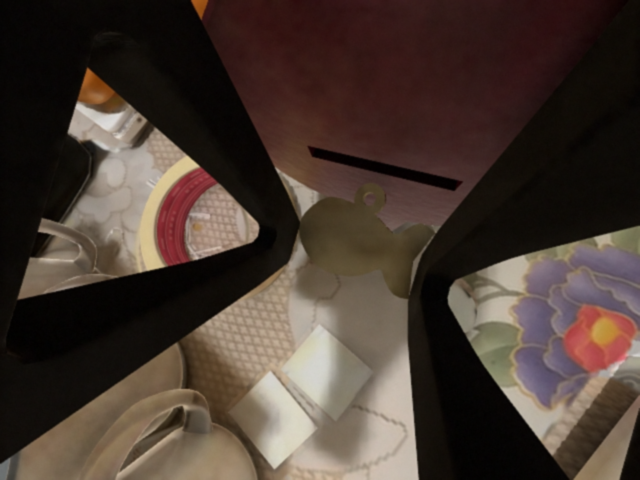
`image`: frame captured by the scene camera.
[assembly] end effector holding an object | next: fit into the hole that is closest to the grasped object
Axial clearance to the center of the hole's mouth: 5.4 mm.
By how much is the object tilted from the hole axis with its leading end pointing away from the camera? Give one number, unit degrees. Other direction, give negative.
-14
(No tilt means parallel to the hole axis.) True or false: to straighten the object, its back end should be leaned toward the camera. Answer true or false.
true
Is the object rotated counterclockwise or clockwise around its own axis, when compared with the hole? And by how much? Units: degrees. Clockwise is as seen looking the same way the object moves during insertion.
Counterclockwise, 11 deg
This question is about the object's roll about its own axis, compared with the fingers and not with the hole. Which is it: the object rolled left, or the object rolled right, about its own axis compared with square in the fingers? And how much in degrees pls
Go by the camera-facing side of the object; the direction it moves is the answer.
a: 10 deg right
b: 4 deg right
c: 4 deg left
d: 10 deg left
d
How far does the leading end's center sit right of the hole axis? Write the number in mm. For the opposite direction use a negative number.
0.6
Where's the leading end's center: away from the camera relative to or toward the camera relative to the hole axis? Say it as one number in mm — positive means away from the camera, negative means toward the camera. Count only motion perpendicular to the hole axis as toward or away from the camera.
-0.3
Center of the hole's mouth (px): [378, 167]
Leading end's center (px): [374, 184]
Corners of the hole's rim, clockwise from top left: [306, 145], [463, 181], [454, 191], [312, 156]
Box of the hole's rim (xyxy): [306, 145, 463, 191]
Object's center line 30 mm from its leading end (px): [345, 277]
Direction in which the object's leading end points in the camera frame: [0.28, -0.95, -0.14]
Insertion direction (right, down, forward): [0.34, -0.94, 0.09]
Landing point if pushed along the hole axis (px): [380, 167]
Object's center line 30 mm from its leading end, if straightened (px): [341, 280]
